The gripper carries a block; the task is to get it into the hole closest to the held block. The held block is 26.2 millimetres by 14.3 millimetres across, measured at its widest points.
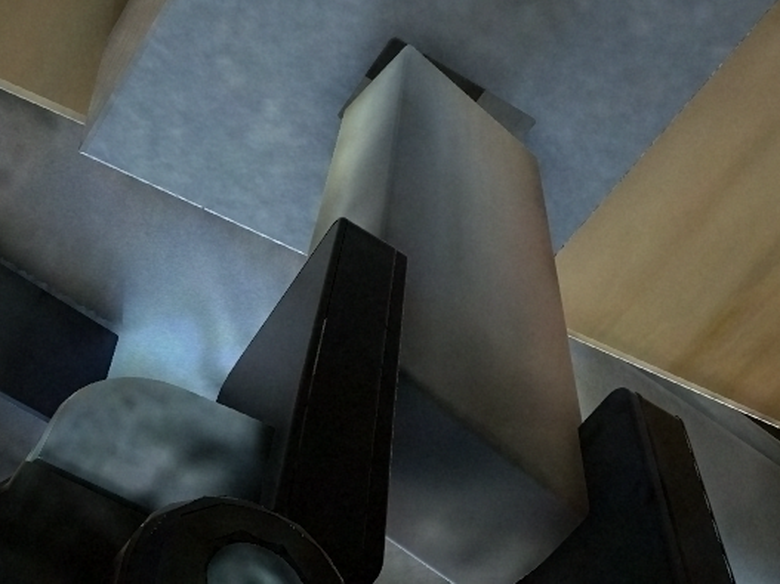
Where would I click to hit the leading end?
(442, 134)

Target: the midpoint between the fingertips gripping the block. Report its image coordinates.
(452, 395)

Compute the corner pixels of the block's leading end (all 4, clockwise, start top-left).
(408, 41), (539, 158), (473, 220), (342, 110)

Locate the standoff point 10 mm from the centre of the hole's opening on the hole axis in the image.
(449, 151)

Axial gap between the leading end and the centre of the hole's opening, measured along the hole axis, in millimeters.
5.5 mm

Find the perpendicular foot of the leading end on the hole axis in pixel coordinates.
(444, 136)

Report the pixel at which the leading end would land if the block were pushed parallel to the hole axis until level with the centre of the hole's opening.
(436, 116)

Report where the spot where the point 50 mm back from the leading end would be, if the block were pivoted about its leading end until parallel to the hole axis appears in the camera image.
(515, 361)

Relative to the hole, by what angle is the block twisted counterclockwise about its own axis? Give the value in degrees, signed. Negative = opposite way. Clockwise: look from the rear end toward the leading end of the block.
-8

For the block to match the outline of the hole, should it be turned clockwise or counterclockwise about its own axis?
Counterclockwise

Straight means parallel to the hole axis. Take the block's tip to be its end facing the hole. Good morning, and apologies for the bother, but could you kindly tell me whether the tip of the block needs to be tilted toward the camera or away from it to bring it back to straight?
Toward

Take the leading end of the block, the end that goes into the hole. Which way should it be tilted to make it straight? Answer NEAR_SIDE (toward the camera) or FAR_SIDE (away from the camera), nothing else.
NEAR_SIDE

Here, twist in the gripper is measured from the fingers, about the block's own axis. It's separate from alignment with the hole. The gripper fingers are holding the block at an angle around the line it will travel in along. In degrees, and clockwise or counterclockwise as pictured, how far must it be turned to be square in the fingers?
9 degrees, counterclockwise

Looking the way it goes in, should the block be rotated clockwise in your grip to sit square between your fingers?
No

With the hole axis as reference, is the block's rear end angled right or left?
Left

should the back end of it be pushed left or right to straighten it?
right

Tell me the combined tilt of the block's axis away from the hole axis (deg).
12°
